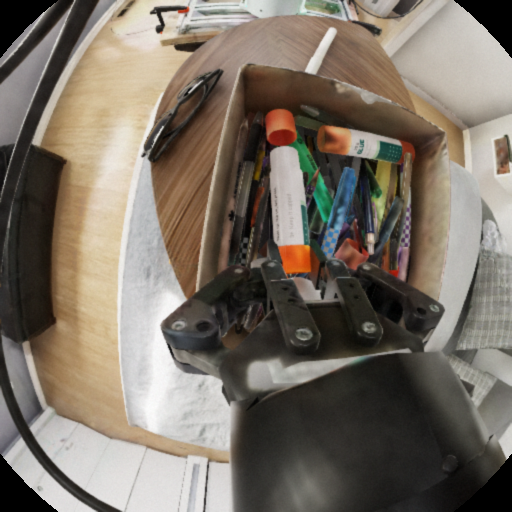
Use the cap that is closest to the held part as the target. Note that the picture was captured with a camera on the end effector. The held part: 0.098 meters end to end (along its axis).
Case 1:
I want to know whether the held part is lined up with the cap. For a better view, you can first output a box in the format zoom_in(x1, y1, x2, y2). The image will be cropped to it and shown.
zoom_in(210, 90, 370, 250)
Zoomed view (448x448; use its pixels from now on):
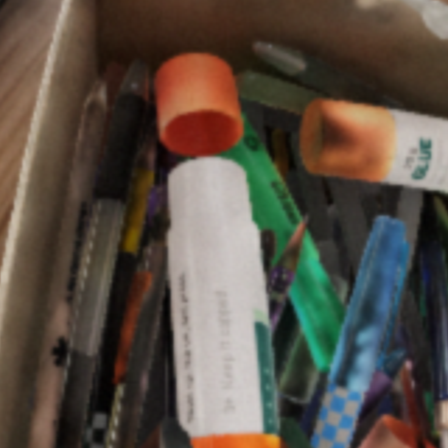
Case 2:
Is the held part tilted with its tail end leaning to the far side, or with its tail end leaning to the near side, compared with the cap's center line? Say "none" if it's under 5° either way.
none
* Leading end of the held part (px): (206, 179)
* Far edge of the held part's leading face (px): (209, 198)
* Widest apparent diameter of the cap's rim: 77 px
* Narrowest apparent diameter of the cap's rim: 45 px
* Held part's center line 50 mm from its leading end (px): (221, 333)
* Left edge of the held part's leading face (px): (168, 182)
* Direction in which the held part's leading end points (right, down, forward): [-0.04, -0.99, 0.12]
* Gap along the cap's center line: 18 mm
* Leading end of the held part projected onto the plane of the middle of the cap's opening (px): (200, 133)
